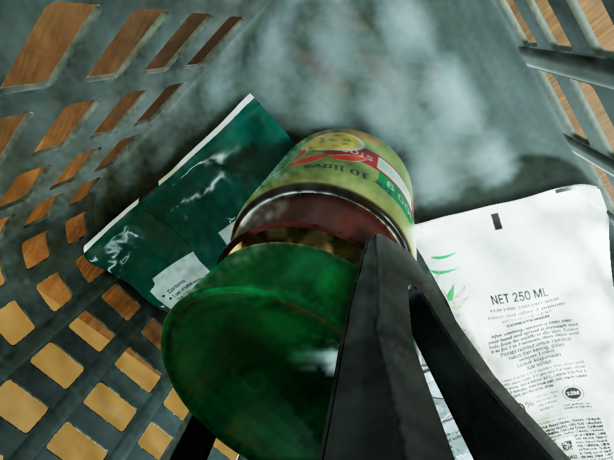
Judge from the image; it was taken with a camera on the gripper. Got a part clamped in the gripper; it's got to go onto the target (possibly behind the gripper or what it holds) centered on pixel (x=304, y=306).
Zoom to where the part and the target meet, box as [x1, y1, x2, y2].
[100, 80, 480, 460]
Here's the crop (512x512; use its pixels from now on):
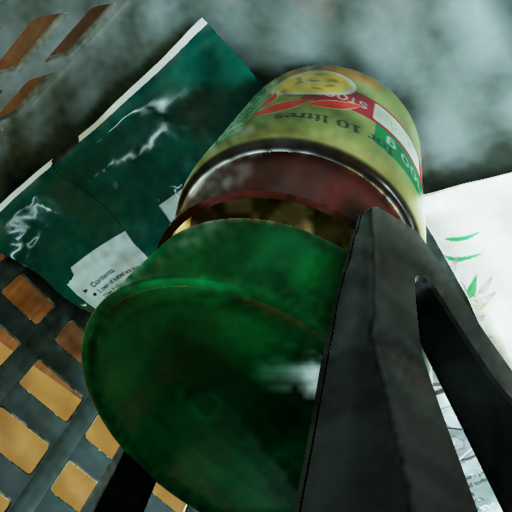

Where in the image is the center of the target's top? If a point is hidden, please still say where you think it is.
[275, 304]

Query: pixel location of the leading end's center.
[272, 353]

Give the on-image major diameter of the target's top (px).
265

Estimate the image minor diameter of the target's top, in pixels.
193

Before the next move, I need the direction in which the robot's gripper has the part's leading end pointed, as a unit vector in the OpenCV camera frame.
[0.34, -0.45, 0.83]

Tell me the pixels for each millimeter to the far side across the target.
3.2

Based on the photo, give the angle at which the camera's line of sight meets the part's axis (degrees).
49

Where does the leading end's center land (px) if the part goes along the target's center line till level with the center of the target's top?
[281, 323]

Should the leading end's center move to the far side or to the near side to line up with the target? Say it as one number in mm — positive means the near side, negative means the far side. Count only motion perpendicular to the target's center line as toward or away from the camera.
+5.0

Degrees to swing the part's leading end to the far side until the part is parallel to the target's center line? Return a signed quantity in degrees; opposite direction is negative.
-1

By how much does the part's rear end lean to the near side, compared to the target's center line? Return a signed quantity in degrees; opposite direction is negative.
+1

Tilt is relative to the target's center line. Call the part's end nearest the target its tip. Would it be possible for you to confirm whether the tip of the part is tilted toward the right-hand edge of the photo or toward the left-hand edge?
It is tilted toward the right-hand edge.

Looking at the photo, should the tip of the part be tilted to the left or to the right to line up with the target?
To the left.
